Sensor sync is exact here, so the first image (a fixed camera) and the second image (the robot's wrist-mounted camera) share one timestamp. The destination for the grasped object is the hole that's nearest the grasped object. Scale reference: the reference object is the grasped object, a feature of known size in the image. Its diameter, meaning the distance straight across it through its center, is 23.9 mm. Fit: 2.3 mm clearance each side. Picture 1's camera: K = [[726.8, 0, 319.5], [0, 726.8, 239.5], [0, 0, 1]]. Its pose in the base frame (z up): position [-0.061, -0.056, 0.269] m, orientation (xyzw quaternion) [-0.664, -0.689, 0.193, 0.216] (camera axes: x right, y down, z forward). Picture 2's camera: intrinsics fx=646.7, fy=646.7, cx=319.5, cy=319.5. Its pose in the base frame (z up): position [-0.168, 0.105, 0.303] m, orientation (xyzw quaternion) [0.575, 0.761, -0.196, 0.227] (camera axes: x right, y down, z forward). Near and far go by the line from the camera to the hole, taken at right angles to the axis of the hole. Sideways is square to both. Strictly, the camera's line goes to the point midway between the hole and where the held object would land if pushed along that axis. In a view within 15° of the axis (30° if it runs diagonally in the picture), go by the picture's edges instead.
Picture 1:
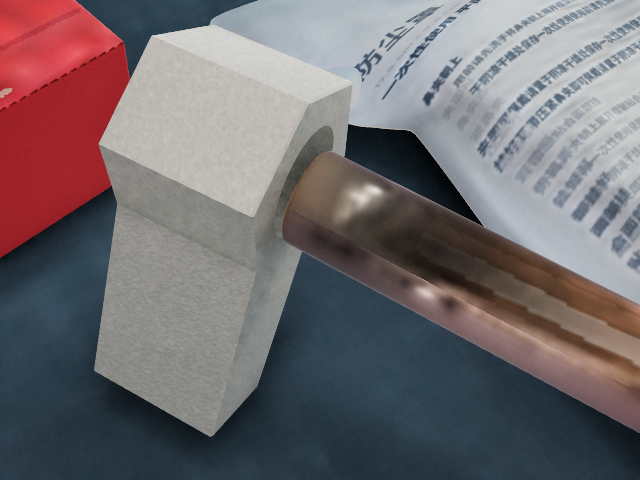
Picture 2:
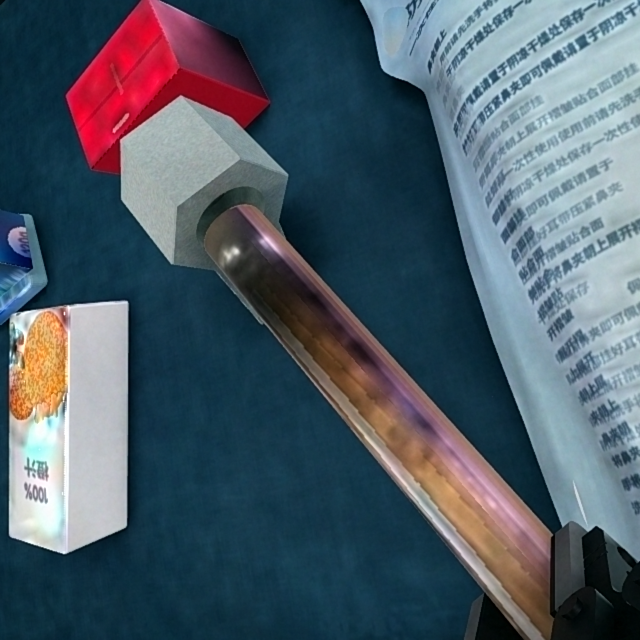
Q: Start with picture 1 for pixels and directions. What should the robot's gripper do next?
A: Swing the grasped object's back end 3 degrees toward the top of the picture, pivoting on its leading end. Shift the grasped object 2.7 mm toward the top of the picture. Then slide it straight in.
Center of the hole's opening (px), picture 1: (305, 182)
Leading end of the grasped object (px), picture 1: (304, 194)
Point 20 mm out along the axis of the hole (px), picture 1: (381, 217)
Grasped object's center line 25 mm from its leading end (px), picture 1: (399, 243)
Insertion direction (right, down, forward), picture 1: [-0.88, -0.42, 0.23]
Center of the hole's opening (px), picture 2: (231, 219)
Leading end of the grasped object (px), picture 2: (231, 229)
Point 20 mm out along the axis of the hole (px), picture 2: (262, 255)
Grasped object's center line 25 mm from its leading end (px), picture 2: (271, 275)
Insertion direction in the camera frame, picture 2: [-0.59, -0.67, 0.44]
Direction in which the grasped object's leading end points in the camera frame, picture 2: [-0.60, -0.69, 0.40]
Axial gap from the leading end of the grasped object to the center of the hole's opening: 1.5 mm
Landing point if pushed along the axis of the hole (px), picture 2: (228, 226)
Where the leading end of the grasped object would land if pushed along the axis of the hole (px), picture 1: (299, 192)
